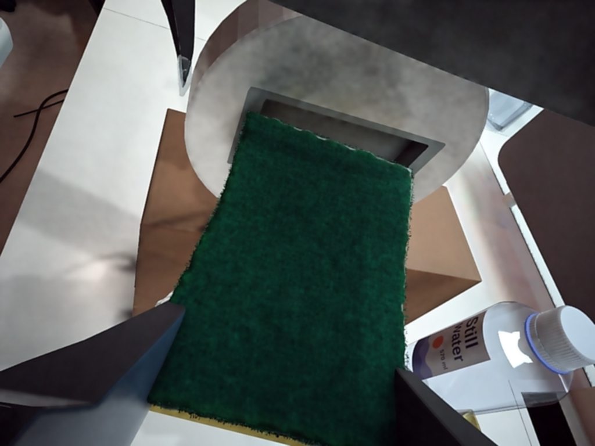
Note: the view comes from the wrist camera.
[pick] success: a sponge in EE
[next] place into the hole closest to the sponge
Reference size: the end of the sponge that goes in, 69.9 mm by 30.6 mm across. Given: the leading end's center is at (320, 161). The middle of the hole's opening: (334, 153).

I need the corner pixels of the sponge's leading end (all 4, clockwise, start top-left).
(247, 105), (414, 165), (380, 207), (236, 157)
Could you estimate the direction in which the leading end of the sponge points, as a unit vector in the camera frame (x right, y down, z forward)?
[0.19, -0.80, 0.56]
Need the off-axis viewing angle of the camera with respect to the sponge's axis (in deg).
46
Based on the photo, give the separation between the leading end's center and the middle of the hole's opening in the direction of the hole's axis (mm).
7.7
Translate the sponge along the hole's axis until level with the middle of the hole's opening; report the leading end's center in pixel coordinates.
(319, 148)
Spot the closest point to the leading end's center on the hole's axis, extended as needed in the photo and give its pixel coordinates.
(336, 166)
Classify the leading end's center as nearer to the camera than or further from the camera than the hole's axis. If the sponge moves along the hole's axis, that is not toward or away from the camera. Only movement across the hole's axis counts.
Nearer
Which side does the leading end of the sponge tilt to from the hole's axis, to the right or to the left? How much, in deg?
14° right
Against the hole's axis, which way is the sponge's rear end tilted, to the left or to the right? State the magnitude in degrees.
14° left
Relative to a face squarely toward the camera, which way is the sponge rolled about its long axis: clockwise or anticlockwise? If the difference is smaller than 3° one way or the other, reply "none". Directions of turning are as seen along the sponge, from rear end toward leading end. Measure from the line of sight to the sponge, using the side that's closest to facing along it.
Clockwise
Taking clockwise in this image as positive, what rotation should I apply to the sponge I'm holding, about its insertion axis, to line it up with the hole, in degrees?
+6°
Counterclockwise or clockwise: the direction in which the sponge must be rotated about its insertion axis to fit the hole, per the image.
clockwise
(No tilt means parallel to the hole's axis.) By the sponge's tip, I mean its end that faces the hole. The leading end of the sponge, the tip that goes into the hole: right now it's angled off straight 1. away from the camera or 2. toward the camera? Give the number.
1
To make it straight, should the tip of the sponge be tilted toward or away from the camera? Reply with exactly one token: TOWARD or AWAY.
TOWARD
